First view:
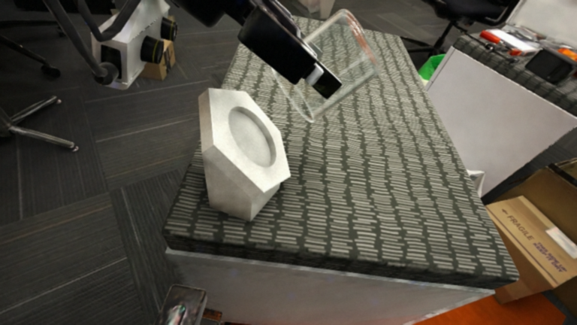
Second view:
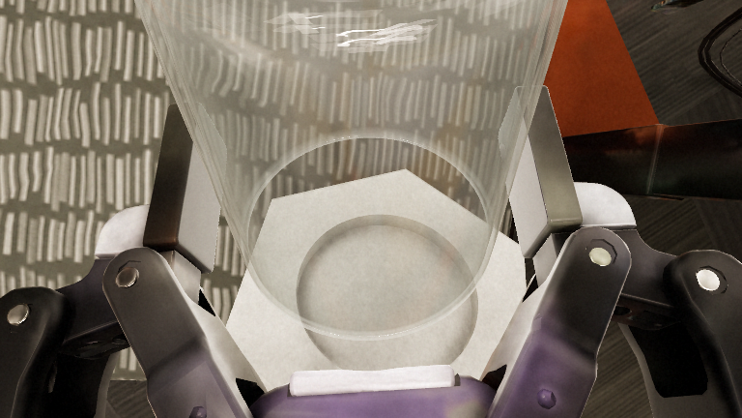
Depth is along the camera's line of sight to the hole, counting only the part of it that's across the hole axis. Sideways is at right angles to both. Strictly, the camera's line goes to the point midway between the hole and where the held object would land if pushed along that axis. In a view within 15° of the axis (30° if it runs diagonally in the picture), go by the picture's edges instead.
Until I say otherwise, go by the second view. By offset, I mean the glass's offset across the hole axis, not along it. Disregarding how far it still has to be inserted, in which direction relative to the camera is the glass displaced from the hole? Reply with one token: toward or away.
toward
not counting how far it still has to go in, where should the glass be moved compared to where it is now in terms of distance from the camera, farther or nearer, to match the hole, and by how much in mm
farther, 13.6 mm
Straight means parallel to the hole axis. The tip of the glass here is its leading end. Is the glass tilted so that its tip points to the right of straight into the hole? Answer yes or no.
yes
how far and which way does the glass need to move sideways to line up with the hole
14.2 mm right
